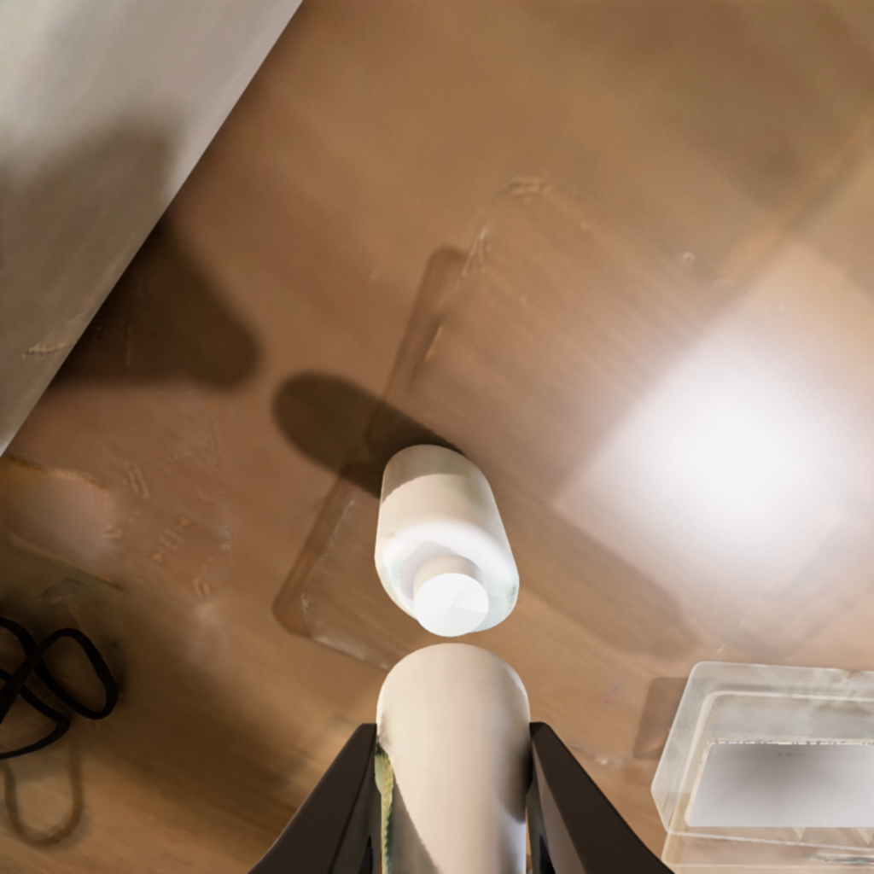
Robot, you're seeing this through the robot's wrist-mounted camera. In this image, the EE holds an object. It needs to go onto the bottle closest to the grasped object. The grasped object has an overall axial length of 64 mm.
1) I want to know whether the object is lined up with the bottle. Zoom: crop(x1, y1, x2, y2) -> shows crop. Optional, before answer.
crop(220, 424, 670, 874)
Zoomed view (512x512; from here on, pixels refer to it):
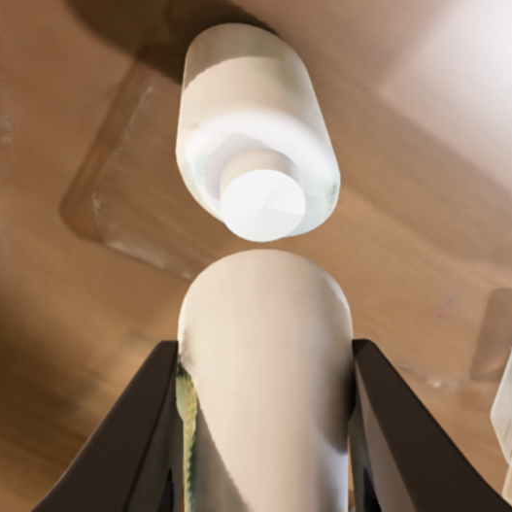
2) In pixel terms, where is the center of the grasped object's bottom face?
[265, 316]
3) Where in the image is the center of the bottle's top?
[263, 206]
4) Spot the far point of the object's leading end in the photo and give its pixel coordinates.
[272, 382]
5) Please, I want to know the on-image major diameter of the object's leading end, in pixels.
168
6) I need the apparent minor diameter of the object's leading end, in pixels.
132
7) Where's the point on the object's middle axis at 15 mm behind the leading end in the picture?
[264, 402]
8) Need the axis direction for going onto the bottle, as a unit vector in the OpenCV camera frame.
[-0.04, -0.32, 0.95]
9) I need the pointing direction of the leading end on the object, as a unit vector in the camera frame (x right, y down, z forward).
[0.03, -0.33, 0.94]
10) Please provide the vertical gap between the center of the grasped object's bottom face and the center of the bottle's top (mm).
32.2
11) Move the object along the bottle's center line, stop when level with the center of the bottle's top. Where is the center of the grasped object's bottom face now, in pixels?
[254, 193]
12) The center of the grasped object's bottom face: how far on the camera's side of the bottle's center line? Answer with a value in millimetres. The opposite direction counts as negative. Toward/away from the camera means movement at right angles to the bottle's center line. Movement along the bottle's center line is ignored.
2.9
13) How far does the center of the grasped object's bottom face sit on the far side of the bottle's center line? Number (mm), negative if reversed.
-2.9
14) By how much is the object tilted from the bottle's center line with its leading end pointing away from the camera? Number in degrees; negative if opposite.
0
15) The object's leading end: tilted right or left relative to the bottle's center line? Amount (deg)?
4° right
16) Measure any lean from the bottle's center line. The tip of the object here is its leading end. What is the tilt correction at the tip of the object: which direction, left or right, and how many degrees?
Left, 4°
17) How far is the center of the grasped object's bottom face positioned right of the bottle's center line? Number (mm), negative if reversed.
-1.4
